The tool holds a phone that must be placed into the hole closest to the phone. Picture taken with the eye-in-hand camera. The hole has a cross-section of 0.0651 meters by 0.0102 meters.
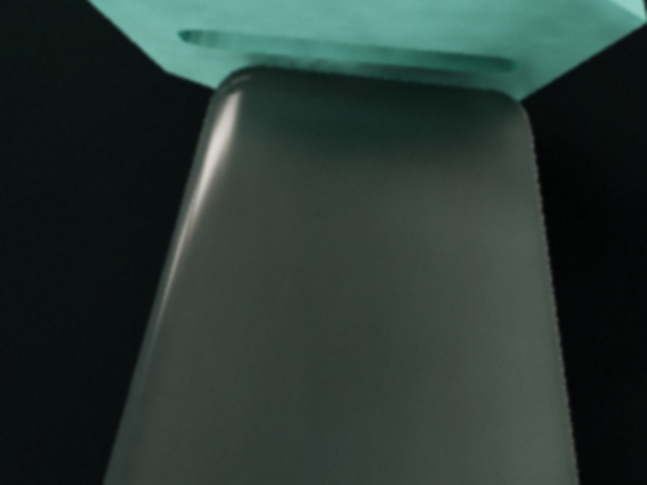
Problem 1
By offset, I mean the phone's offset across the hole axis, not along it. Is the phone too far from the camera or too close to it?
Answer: Too far from the camera, by 10 mm.
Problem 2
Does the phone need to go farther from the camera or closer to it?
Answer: Closer to the camera, by 10 mm.
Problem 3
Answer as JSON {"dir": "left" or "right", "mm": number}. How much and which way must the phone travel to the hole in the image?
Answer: {"dir": "left", "mm": 5}
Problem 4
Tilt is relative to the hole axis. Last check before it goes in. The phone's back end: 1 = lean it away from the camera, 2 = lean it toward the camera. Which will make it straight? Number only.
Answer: 1
